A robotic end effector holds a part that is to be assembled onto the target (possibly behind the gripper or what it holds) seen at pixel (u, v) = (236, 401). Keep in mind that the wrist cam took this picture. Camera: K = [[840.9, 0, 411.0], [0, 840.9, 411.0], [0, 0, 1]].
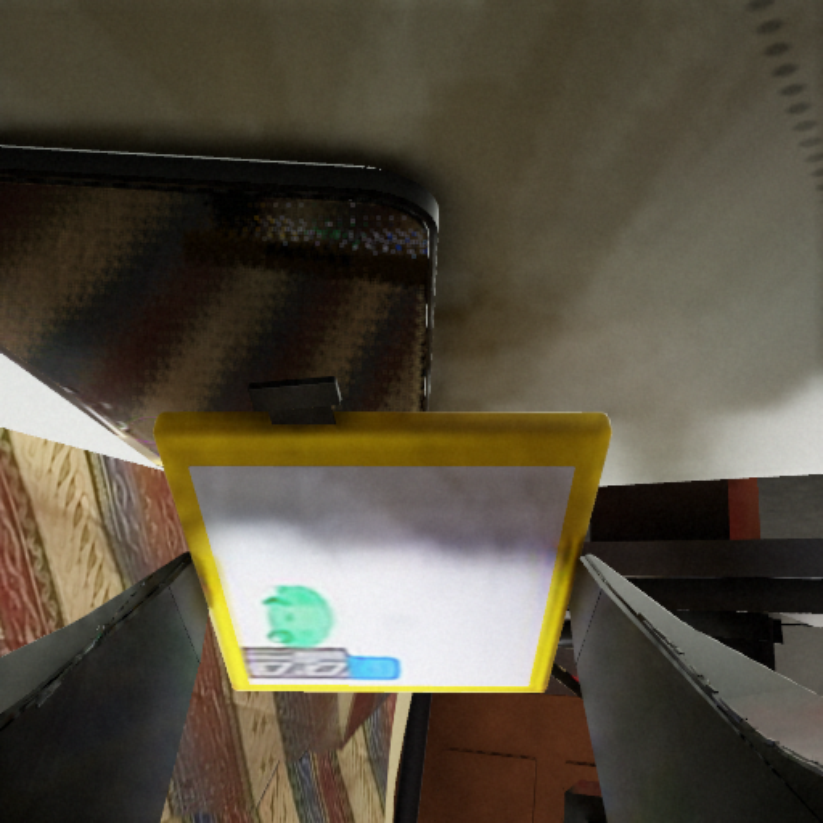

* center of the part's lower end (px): [386, 566]
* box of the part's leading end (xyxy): [151, 404, 610, 675]
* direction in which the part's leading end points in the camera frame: [0.01, -0.72, 0.70]
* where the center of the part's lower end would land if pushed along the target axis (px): [397, 411]
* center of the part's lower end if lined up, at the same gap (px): [217, 555]
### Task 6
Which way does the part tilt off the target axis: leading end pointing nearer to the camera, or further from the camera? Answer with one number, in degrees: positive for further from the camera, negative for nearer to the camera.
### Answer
28
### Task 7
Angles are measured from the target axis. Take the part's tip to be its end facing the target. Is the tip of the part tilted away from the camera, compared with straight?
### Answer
Yes
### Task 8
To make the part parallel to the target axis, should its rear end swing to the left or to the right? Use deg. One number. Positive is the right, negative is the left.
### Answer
1
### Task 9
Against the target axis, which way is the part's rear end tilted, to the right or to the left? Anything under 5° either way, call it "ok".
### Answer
ok
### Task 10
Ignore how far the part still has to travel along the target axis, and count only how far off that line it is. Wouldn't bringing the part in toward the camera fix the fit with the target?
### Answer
No
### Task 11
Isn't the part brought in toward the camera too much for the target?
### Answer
Yes
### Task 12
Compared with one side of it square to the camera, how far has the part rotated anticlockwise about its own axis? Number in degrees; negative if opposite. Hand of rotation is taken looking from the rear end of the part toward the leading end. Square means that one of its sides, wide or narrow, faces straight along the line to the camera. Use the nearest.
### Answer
2
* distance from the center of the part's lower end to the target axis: 0.0300 m
